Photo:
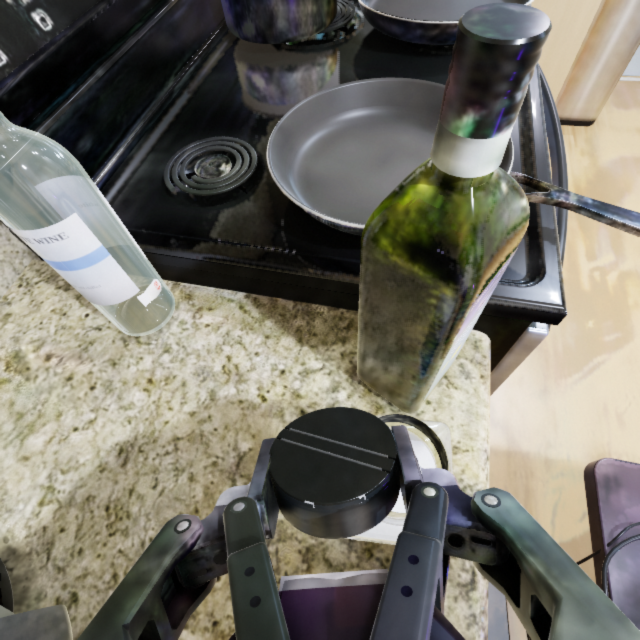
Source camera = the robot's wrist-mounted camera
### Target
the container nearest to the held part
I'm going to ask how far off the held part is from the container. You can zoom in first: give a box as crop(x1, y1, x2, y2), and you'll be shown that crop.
crop(120, 250, 500, 630)
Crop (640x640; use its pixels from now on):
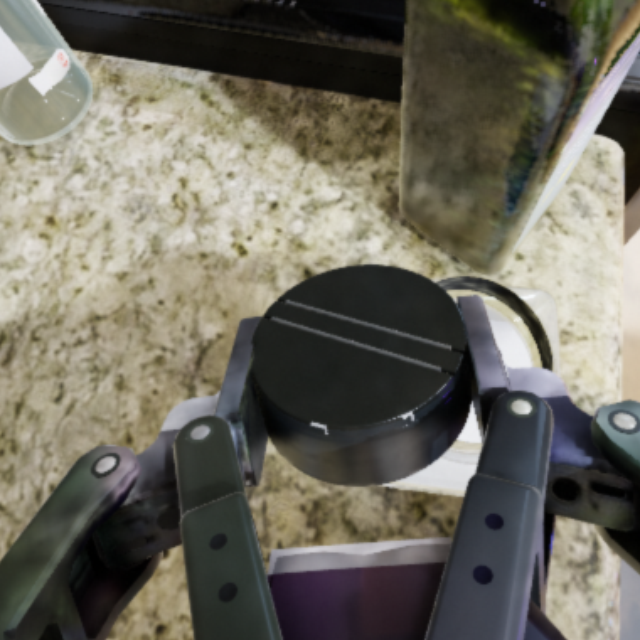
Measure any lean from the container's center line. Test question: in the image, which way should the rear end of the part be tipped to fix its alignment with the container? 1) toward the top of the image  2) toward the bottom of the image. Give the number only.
2
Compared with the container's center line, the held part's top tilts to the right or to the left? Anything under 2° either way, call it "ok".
Left
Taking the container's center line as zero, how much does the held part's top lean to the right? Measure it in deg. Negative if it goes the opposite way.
-5
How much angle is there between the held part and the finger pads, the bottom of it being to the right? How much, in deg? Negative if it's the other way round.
0
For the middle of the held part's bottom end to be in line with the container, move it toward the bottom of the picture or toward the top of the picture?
Up
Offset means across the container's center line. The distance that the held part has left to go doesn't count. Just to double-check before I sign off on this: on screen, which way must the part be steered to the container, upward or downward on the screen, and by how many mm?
Upward, 12.4 mm
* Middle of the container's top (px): (471, 354)
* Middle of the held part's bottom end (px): (365, 388)
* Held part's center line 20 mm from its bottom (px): (356, 331)
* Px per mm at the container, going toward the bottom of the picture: 3.5
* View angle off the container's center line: 13°
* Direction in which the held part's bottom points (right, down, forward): [0.14, 0.90, 0.41]
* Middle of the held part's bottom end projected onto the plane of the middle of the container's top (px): (368, 399)
